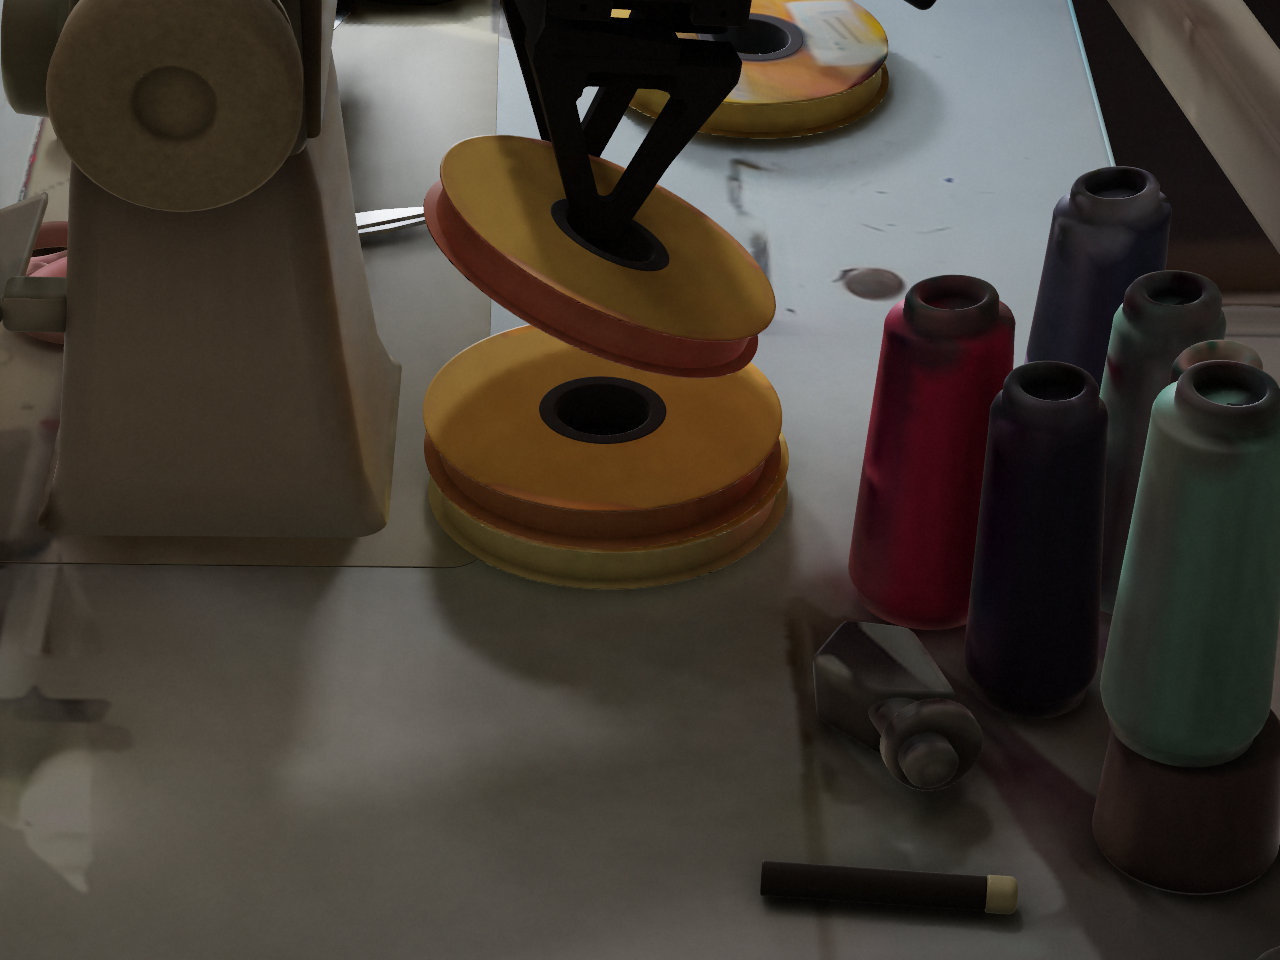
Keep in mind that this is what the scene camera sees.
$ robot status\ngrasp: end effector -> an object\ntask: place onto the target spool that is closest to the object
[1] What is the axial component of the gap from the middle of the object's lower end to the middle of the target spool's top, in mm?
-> 49.2 mm
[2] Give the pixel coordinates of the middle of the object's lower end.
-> (591, 273)
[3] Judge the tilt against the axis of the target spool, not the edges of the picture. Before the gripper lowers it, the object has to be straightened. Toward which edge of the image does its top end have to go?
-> Left
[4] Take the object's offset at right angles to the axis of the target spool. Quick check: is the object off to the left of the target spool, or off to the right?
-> It's off to the left.
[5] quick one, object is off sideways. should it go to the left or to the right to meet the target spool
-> to the right
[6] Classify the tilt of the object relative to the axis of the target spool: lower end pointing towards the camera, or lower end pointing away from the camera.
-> towards
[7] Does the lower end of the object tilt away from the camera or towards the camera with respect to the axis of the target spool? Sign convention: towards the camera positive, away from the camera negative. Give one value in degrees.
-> 5
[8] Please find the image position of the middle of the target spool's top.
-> (602, 409)
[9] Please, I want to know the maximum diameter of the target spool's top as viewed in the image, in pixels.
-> 361 px
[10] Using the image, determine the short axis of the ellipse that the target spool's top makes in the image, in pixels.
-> 192 px
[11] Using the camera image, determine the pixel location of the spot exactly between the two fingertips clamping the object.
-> (583, 204)
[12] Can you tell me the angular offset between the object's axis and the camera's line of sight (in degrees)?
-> 67 degrees
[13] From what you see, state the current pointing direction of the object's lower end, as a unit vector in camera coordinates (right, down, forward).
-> [-0.42, 0.80, 0.42]
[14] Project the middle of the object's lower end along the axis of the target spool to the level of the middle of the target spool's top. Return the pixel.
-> (588, 401)
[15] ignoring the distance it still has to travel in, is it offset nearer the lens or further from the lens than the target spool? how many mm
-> further from the lens, 4.9 mm
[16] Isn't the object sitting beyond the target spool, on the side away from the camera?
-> Yes
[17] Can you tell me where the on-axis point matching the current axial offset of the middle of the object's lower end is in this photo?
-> (605, 281)
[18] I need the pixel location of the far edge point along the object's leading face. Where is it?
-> (588, 196)
